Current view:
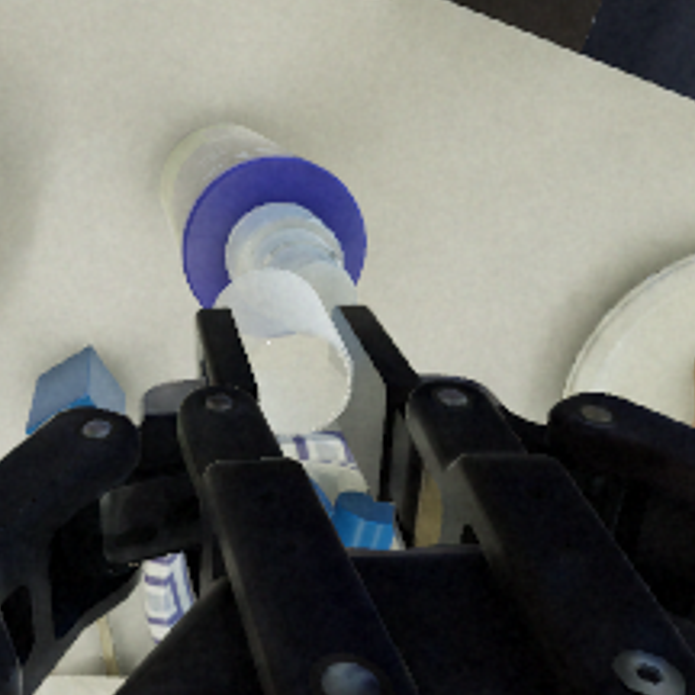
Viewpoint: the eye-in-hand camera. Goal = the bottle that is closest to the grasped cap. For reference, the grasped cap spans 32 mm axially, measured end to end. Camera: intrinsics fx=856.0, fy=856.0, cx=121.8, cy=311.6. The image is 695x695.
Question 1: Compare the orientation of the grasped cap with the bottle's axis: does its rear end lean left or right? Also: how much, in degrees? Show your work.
Leading end at (266, 322)
30 mm back along its center line: (294, 381)
If it were straight, that would be at (293, 371)
The difference has a component of 2.0 px right
At about 5.47 px/mm, that's 2.0 / 5.47 = 0.4 mm
Its rear end leans asin(0.4 / 30) = 1° that way, so its leading end points left
=> 1° right
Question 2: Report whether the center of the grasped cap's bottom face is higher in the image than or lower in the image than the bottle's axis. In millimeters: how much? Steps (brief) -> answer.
Leading end at (266, 322), bottle at (317, 301)
Gap along the axis ≈ 2.0 mm
Pushed straight on, it lands at (264, 320)
Its miss has a component of 19.0 px down in the image
Scale that way ≈ 4.42 px/mm
Offset = 19.0 / 4.42 = 4.3 mm
=> 4.3 mm lower
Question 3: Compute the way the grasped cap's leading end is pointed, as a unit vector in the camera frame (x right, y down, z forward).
[-0.02, -0.35, 0.94]
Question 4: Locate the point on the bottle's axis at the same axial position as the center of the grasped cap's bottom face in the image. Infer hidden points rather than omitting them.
(319, 303)
